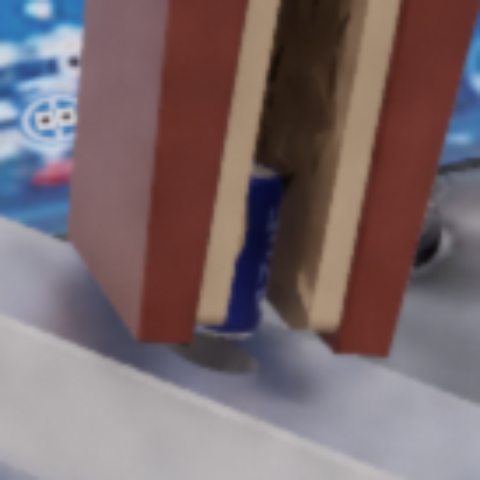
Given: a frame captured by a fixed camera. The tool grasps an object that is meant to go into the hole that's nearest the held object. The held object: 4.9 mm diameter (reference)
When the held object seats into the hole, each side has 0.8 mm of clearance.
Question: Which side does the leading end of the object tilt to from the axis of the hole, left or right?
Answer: Right

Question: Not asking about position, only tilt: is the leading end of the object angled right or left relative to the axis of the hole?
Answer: Right
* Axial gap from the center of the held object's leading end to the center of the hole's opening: 1.9 mm

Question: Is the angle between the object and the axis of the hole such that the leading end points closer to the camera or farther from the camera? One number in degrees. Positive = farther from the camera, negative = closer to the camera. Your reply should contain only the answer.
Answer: -1
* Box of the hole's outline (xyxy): [164, 331, 257, 374]
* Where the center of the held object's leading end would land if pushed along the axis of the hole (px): (214, 352)
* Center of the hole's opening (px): (211, 352)
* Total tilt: 8°
